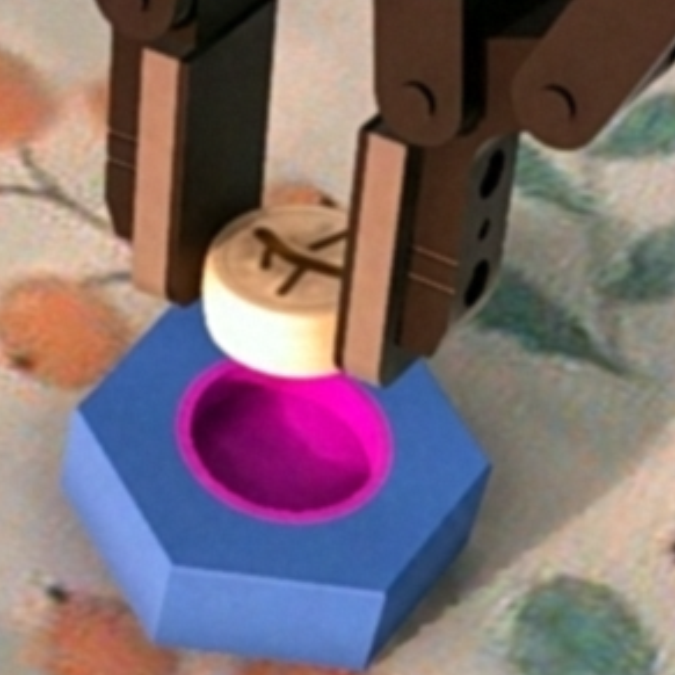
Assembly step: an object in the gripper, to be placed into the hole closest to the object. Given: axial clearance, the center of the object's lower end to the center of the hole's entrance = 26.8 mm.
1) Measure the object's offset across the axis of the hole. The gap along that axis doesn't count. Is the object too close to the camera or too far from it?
Too close
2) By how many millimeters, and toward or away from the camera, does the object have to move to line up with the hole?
3.0 mm away from the camera.
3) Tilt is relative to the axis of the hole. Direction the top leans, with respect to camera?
Away from the camera.
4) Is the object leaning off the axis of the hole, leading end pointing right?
yes
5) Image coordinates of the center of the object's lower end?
(299, 320)
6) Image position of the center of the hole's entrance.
(284, 436)
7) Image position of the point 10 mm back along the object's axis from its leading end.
(301, 259)
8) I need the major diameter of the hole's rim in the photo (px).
191
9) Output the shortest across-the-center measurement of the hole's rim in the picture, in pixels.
145
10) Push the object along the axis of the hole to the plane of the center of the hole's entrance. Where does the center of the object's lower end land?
(267, 449)
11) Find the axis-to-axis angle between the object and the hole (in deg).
12
